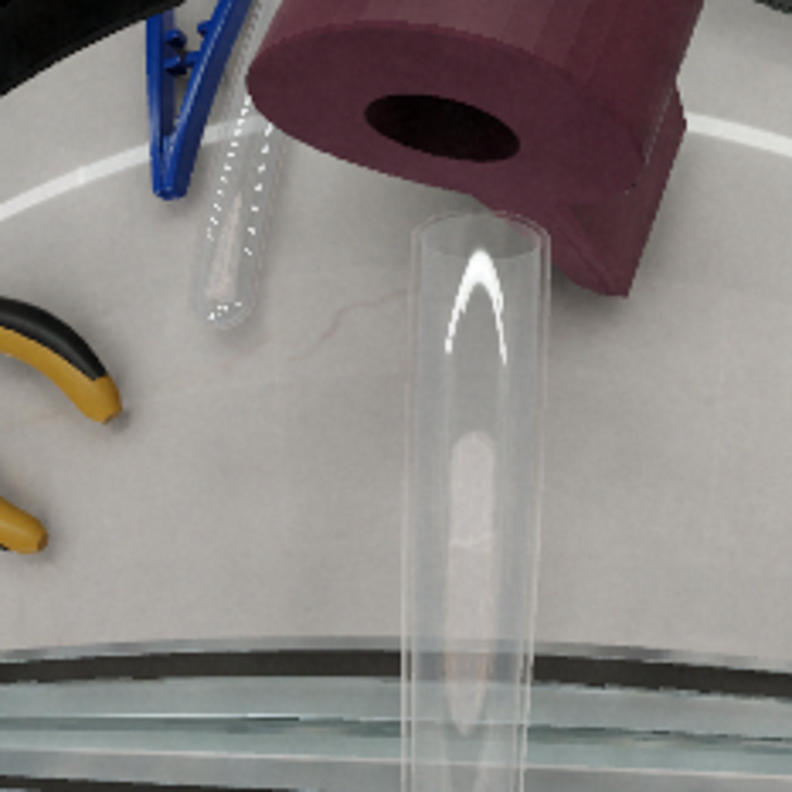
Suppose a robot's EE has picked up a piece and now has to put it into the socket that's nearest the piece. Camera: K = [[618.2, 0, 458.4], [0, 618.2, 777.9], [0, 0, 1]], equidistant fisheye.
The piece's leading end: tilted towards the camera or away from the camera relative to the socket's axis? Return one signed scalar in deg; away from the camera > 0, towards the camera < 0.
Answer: 11.1
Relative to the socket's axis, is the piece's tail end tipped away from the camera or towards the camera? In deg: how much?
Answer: 11.1° towards
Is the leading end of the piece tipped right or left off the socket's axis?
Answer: left
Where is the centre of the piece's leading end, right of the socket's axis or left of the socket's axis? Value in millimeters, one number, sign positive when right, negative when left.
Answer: 7.5
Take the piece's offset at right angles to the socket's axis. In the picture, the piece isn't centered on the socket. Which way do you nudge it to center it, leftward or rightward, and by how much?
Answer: Leftward, 7.5 mm
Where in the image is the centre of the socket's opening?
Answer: (441, 130)
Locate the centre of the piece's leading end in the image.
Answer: (480, 237)
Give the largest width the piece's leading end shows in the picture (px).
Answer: 137
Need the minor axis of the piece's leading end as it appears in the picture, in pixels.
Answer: 53
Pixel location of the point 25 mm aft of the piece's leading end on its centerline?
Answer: (473, 462)
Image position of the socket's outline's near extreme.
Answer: (449, 98)
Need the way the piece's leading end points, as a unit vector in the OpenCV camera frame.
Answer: [0.03, -0.91, -0.41]
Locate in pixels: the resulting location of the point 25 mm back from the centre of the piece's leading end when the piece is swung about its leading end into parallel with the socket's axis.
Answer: (413, 454)
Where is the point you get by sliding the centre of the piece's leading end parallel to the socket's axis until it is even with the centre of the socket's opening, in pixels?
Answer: (513, 146)
